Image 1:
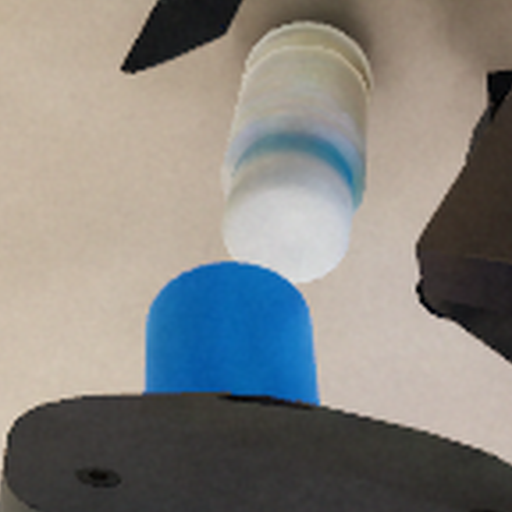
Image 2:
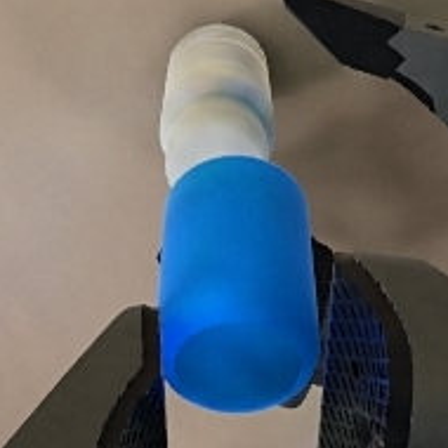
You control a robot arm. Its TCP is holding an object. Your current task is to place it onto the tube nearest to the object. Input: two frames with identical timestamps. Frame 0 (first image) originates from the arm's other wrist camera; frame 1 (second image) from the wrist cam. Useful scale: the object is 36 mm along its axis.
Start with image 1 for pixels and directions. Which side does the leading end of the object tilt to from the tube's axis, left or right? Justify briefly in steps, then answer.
Leading end at [228, 326]
10 mm back along its center line: [230, 371]
If it were straight, that would be at [220, 369]
The difference has a component of 10.2 px right
At about 7.02 px/mm, that's 10.2 / 7.02 = 1.5 mm
Its rear end leans asin(1.5 / 10) = 9° that way, so its leading end points left
Final answer: left
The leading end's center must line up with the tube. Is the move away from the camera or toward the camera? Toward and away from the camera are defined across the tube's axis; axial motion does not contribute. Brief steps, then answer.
Image 1: leading end at [228, 326], tube at [285, 235]
Image 2: leading end at [236, 214], tube at [217, 167]
Let g be the gap along the axis, d the offset away from image 1's camera, and s the offset to the right in image 1
s ≈ -6.3 mm
In image 1 it looks 14.7 mm out along the axis: 0.56 g + 0.83 d + 0.02 s = 14.7
In image 2 it looks 3.2 mm across the axis (right is positive): -1.0 d + 0.07 s = 3.2
Solving: g = 31.9 mm, d = -3.6 mm
Final answer: away
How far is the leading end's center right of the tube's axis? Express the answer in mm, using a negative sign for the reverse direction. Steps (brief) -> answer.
Leading end at [228, 326], tube at [285, 235]
Gap along the axis ≈ 31.8 mm
Pushed straight on, it lands at [250, 211]
Its miss has a component of 37.7 px left
Scale that way ≈ 5.94 px/mm
Offset = 37.7 / 5.94 = 6.3 mm
Final answer: -6.3
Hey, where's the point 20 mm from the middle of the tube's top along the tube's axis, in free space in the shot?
[274, 305]
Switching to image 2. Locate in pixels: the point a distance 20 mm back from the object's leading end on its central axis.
[237, 292]
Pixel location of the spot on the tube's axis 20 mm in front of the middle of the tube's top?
[217, 214]
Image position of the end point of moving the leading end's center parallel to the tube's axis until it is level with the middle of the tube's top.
[233, 138]
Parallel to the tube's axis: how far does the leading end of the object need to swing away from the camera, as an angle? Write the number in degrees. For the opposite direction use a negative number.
8
